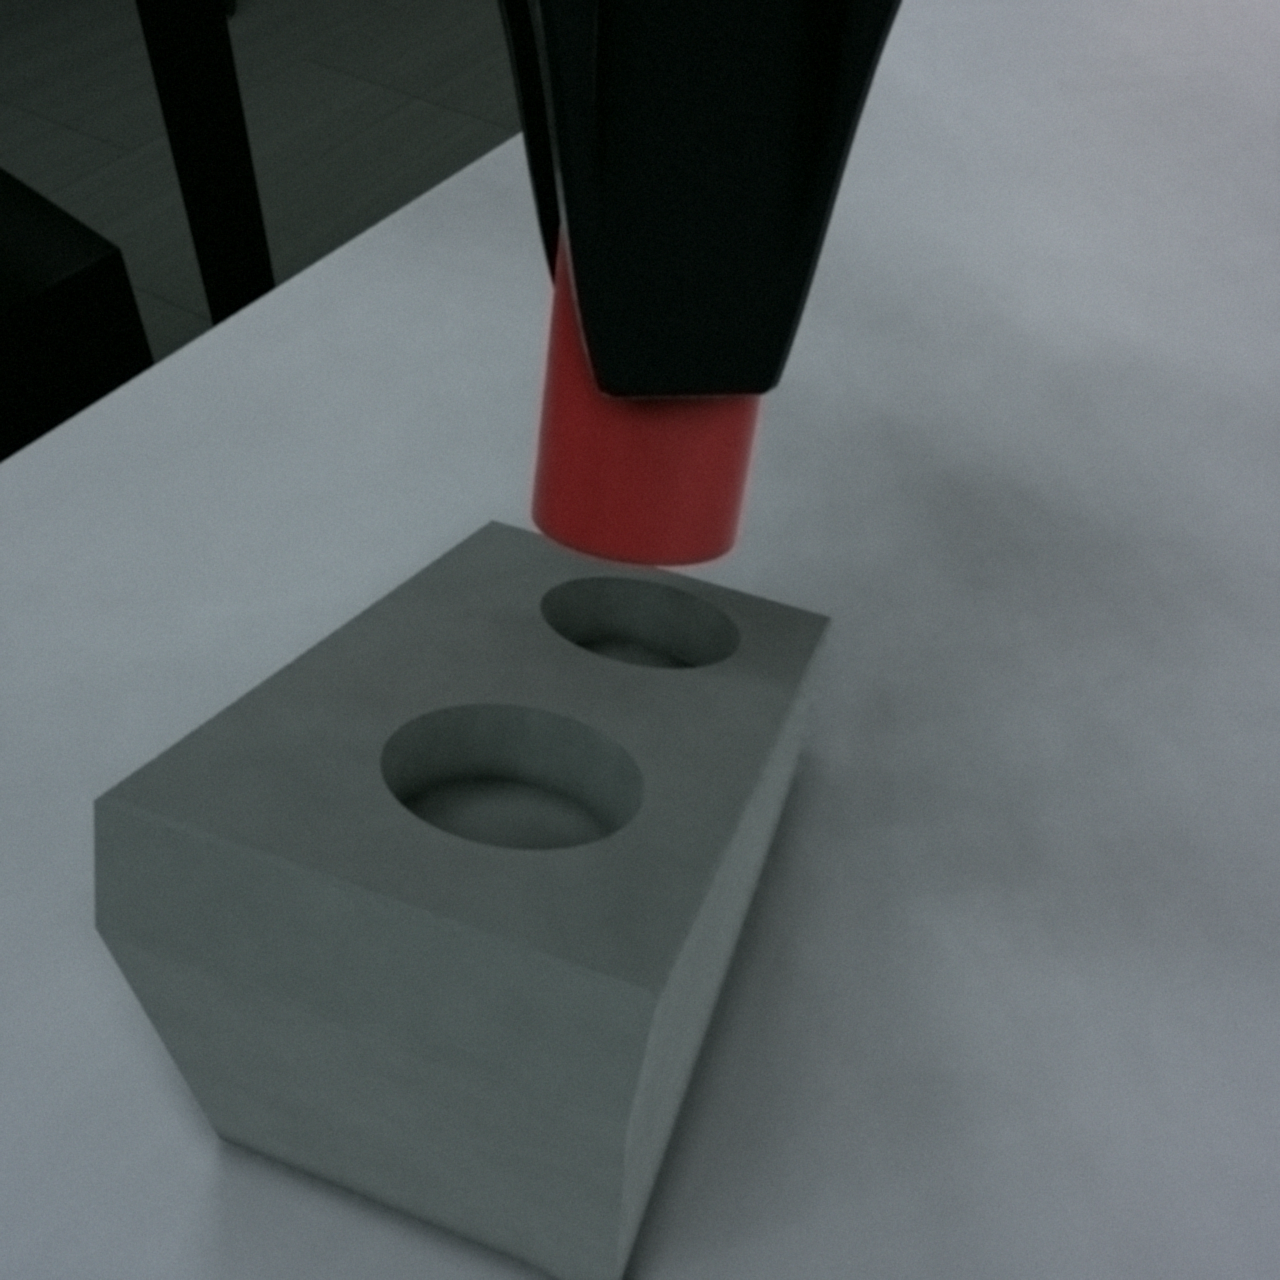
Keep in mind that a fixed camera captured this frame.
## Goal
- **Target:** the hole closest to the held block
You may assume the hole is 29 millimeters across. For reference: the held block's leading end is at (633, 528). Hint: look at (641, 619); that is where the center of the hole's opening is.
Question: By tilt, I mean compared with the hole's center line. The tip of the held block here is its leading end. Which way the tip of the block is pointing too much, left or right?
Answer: It points too much to the right.

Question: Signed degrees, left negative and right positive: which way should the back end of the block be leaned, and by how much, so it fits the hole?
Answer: +3°

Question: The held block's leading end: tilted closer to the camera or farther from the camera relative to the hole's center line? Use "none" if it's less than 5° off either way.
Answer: none

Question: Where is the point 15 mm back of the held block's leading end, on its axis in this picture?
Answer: (648, 420)

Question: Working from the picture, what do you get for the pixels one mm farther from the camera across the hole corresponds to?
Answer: 2.9

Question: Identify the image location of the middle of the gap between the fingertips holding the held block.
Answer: (667, 348)

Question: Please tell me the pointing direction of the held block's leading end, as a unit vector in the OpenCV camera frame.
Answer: [-0.13, 0.90, 0.42]

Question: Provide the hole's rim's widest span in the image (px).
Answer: 204 px

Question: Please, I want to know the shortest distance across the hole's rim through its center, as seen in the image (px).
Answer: 84 px

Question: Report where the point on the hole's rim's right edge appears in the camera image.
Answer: (741, 639)

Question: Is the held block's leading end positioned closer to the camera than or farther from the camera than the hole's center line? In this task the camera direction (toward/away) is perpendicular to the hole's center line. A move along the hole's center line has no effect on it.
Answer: Closer

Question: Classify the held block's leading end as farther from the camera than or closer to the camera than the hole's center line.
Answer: Closer

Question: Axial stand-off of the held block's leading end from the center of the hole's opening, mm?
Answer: 14.7 mm

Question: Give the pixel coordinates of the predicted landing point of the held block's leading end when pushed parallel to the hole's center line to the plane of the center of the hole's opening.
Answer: (615, 625)
